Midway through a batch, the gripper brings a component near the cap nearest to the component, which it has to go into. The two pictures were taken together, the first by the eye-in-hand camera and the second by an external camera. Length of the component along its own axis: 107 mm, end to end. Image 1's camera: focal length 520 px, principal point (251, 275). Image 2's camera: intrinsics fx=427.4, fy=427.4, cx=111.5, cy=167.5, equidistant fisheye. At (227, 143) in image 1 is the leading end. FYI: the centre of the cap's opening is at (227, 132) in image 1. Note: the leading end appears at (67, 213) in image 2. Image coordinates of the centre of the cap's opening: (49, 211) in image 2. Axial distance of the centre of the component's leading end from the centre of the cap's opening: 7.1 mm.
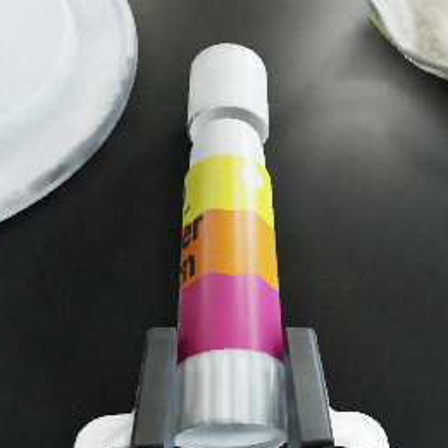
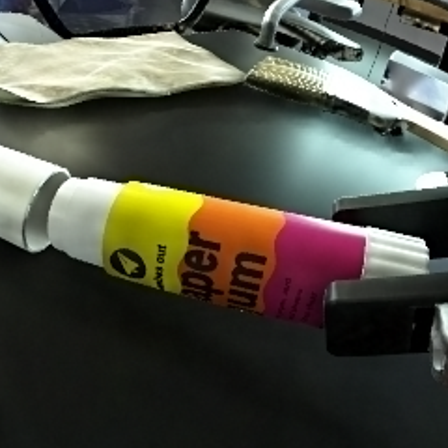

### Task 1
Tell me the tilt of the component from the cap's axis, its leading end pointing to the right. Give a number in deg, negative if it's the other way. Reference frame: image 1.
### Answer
-1

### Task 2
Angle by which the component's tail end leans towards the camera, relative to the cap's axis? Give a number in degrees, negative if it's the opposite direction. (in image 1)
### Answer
9
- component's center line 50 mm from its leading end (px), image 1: (228, 255)
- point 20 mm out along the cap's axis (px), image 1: (227, 177)
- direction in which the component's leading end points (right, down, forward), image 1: [-0.03, -0.84, 0.55]
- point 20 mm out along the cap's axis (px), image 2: (102, 232)
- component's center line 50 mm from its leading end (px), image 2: (218, 251)
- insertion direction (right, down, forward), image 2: [-0.89, -0.31, 0.34]
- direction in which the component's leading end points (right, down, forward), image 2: [-0.89, -0.18, 0.41]
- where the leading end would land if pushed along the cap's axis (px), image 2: (48, 206)
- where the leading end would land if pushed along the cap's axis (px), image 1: (227, 128)

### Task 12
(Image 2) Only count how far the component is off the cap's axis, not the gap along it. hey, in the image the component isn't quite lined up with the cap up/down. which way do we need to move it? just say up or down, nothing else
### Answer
down

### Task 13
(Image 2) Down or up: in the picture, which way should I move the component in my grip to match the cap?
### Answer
down

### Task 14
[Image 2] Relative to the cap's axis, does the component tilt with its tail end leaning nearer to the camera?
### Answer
yes

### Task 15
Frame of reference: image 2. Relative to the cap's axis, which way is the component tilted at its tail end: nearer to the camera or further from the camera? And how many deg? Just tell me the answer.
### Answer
nearer, 6 degrees
